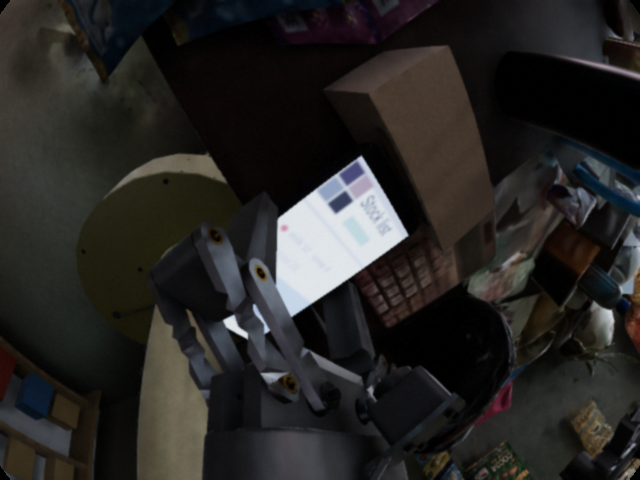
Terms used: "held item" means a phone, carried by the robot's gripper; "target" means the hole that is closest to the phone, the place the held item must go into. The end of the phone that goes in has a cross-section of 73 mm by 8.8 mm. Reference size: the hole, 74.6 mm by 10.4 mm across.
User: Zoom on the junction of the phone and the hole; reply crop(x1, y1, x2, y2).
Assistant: crop(230, 60, 460, 290)
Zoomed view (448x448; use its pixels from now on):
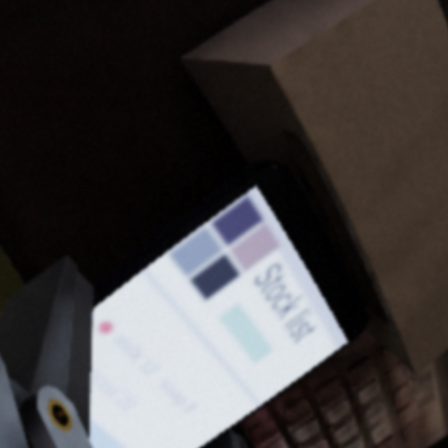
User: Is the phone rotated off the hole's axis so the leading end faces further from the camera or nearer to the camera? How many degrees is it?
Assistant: 3 deg nearer
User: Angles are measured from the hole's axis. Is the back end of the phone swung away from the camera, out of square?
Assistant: Yes
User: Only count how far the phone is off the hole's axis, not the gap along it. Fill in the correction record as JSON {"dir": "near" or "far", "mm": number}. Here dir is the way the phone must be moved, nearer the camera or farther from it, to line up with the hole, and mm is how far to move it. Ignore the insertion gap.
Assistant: {"dir": "near", "mm": 8.2}
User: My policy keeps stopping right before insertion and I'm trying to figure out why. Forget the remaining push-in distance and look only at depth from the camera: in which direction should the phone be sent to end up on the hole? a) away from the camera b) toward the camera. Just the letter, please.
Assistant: b
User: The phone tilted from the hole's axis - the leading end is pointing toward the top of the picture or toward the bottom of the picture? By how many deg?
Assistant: 1 deg down
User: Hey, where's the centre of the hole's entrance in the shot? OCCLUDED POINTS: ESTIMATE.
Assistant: (344, 236)
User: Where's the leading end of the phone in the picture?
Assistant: (332, 244)
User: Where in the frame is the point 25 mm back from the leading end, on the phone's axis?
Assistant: (267, 292)
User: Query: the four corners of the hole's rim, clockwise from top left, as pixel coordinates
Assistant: (279, 127), (299, 134), (391, 326), (373, 311)
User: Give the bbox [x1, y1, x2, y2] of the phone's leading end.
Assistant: [281, 157, 370, 316]
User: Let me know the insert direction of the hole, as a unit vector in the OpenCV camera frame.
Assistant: [0.79, -0.61, -0.10]
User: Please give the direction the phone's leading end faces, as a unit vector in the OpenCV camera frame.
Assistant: [0.80, -0.59, -0.16]
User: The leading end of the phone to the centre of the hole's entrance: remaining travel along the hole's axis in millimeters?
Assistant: 2.1 mm
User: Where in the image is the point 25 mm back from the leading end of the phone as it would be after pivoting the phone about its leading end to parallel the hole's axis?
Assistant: (269, 293)
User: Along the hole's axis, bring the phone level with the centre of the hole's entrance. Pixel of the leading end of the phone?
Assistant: (337, 240)
